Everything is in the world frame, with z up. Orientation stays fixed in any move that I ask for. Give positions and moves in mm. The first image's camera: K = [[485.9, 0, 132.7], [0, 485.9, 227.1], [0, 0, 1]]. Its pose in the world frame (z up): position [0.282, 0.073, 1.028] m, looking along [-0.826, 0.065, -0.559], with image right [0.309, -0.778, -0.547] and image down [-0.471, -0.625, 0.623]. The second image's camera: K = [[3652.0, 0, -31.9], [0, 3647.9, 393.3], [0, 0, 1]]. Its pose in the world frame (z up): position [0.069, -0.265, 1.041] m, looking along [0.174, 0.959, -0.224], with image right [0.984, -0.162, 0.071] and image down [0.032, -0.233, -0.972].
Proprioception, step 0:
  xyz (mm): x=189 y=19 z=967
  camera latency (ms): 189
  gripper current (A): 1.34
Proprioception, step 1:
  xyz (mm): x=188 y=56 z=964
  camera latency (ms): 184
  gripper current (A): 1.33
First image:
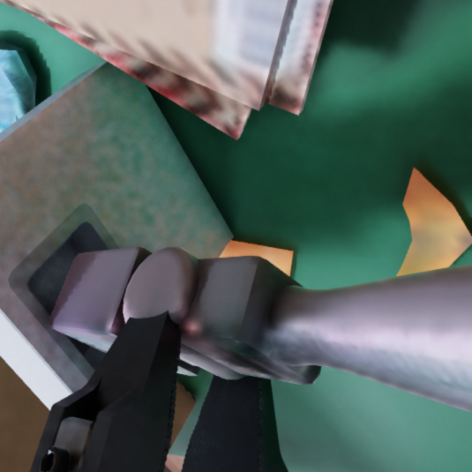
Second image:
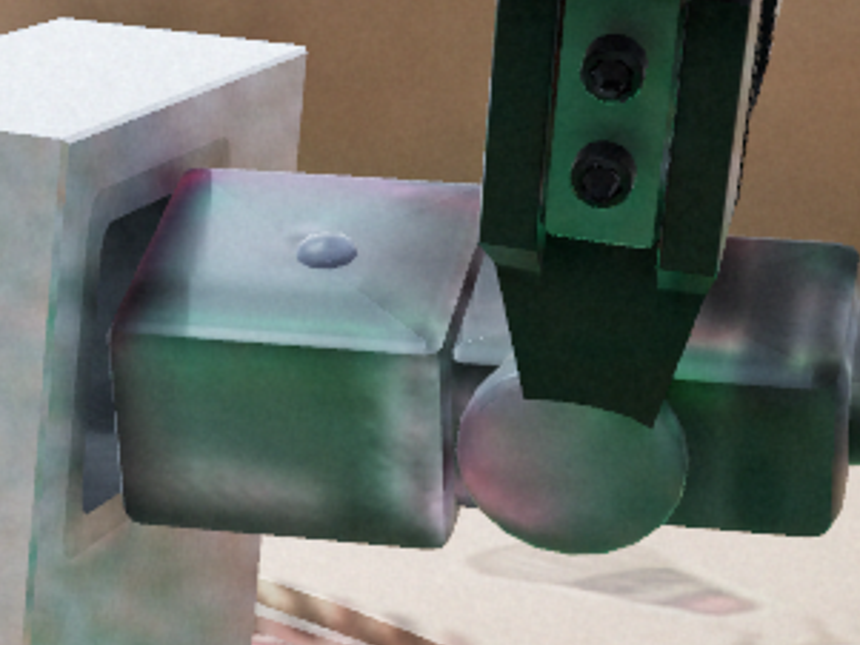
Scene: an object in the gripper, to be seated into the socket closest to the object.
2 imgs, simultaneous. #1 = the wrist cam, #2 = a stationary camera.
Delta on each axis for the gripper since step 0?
x=-1 y=37 z=-3
